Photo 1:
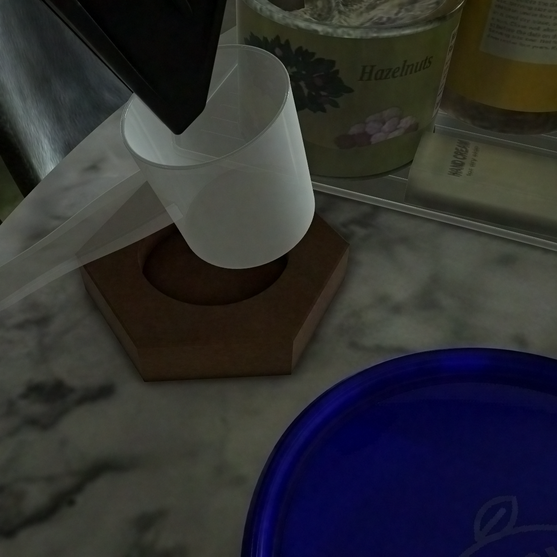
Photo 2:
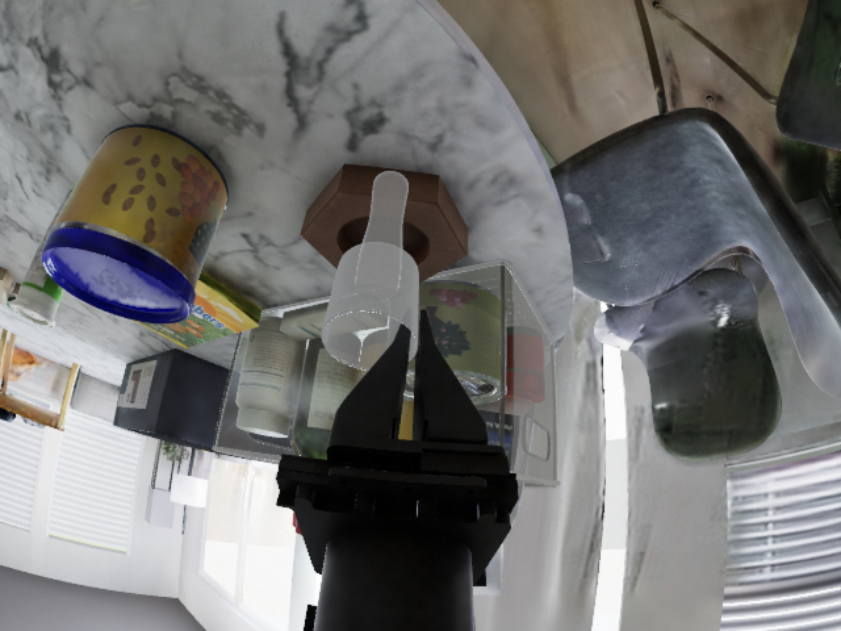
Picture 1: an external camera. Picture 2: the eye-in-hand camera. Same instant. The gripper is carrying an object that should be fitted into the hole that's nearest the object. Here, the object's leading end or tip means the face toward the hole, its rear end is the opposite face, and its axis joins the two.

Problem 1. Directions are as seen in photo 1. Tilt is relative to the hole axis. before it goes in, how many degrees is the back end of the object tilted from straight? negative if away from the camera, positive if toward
+7°
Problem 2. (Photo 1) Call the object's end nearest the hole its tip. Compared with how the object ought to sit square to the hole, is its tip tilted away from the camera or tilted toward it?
Away from the camera
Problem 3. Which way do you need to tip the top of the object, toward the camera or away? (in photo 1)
away
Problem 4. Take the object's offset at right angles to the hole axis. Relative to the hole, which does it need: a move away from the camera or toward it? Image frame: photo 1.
toward
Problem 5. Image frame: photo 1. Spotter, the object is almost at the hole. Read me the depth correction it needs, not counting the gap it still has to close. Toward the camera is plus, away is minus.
+5.6 mm
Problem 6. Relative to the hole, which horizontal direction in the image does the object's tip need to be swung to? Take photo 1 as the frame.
Left
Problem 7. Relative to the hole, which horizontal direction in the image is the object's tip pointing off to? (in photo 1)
Right
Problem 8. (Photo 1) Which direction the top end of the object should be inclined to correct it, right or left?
It should be inclined to the right.
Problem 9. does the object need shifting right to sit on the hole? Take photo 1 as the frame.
no
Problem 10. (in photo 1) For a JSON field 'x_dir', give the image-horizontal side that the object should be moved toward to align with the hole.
left
